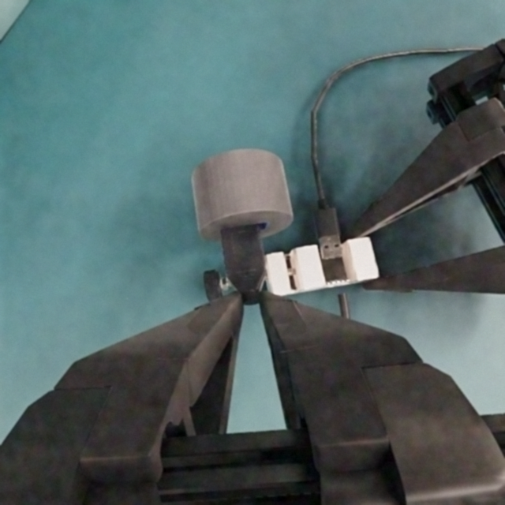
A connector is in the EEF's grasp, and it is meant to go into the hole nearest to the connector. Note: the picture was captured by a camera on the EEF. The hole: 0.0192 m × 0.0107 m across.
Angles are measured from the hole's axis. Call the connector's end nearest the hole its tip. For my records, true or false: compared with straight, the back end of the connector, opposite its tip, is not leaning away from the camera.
True

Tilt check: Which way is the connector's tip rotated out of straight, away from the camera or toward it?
The tip is rotated 11° away from the camera.

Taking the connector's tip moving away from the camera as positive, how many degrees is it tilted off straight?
11°

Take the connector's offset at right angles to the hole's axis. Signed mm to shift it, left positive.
-3.5 mm

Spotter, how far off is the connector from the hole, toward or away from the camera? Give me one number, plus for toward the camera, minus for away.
+3.9 mm
